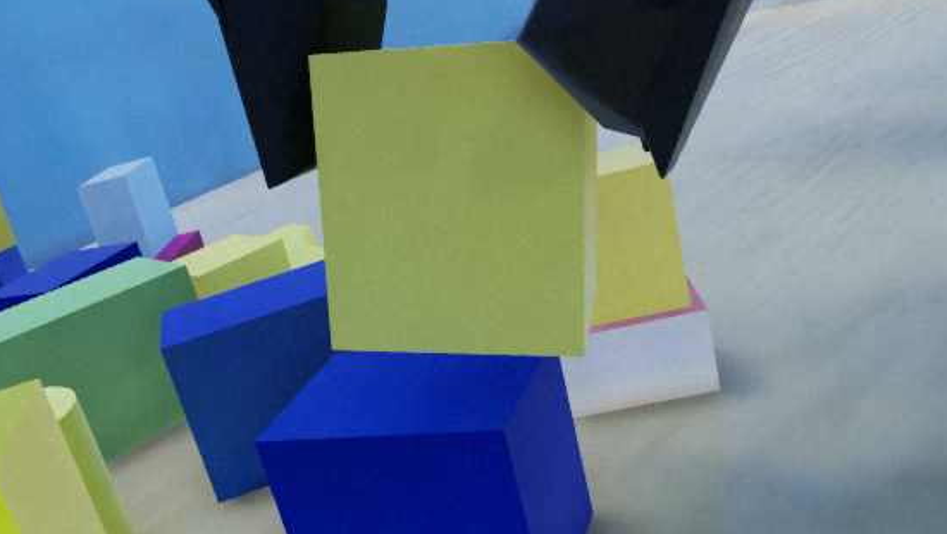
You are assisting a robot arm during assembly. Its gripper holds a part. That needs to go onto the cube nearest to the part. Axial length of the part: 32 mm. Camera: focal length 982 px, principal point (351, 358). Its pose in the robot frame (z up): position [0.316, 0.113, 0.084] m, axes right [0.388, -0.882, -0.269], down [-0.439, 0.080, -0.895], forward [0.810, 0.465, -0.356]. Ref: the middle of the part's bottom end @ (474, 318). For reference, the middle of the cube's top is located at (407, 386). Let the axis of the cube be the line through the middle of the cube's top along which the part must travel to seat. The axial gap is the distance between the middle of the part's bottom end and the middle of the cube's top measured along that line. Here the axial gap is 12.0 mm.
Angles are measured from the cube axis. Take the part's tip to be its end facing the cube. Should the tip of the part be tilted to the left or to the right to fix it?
The tip should be tilted to the right.

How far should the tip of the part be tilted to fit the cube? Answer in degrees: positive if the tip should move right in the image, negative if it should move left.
+12°

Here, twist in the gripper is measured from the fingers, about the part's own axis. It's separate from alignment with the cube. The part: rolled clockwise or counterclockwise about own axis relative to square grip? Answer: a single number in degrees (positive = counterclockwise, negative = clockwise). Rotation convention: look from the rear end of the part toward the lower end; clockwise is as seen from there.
+6

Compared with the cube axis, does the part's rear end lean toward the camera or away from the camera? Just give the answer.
away

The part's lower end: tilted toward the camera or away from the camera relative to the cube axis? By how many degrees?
4 degrees toward

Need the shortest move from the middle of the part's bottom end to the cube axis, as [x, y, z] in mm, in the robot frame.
[7.2, 14.9, 0.0]

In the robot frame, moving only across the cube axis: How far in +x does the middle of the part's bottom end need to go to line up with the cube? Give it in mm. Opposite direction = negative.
+7.2

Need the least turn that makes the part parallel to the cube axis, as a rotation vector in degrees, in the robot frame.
[-9, -9, 0]

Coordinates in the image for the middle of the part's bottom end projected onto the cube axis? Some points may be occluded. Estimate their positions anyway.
(384, 307)

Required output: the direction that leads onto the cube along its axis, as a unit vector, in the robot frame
[0.00, 0.00, -1.00]

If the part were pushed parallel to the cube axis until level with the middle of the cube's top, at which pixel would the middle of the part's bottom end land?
(495, 405)

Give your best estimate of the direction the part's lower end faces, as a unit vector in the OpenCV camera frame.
[0.06, 0.95, 0.30]

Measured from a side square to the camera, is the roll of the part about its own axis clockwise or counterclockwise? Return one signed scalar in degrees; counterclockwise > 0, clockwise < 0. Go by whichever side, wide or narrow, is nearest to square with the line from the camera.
-9

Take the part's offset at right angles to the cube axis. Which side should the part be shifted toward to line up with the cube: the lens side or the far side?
the far side

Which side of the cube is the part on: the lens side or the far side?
the lens side

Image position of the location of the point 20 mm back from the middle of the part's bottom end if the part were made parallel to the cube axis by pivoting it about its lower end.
(434, 157)

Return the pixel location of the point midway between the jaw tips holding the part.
(469, 178)

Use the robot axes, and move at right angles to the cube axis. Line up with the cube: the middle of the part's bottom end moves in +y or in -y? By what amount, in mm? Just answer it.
14.9 mm +y

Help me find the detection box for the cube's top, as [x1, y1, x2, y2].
[252, 333, 555, 442]

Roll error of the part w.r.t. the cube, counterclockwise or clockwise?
counterclockwise

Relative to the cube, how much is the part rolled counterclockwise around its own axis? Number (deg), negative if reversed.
+9
